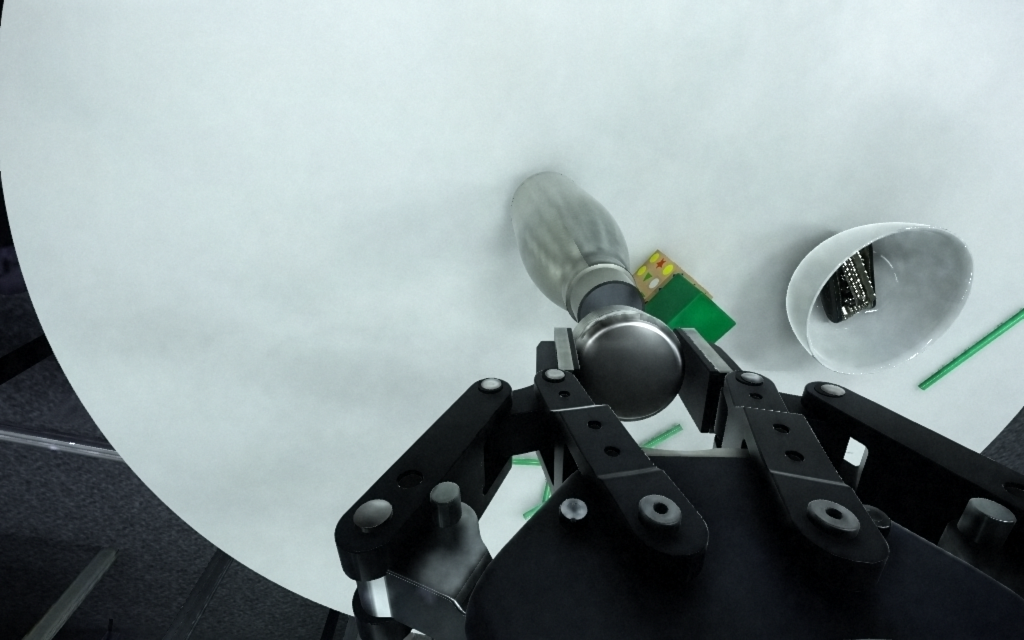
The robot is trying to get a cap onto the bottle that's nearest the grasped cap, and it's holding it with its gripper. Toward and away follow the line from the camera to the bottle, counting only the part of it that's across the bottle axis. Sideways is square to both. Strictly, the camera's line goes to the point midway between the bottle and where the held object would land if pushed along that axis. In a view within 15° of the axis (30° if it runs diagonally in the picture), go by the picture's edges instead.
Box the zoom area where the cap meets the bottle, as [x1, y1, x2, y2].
[500, 250, 730, 480]
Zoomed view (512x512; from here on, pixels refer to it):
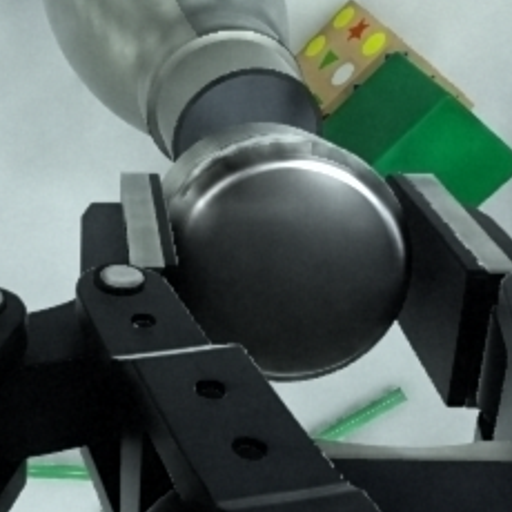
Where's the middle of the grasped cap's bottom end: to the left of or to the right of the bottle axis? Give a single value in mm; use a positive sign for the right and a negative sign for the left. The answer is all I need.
-7
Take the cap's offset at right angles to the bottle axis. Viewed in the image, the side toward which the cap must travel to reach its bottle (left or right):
Right
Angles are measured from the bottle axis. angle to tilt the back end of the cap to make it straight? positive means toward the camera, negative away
-18.9°
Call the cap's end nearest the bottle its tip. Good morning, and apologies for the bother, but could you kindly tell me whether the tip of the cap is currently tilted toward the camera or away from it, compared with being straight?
Away
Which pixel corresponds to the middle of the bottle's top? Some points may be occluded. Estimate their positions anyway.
(247, 139)
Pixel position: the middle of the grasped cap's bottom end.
(257, 230)
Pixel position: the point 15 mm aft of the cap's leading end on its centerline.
(274, 249)
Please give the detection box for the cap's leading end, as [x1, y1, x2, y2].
[148, 122, 367, 334]
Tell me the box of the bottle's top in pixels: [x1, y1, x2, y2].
[172, 68, 323, 205]
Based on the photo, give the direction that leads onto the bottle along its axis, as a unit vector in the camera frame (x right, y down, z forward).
[-0.06, -0.44, 0.90]
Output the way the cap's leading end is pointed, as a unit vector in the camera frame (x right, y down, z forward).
[0.05, -0.14, 0.99]
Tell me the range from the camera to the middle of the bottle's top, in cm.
20.2 cm
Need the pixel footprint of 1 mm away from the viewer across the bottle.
4.2
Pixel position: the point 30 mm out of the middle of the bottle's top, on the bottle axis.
(293, 210)
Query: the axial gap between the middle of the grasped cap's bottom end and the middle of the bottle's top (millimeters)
32 mm
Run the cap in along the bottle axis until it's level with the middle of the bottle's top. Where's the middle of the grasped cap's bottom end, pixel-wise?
(214, 153)
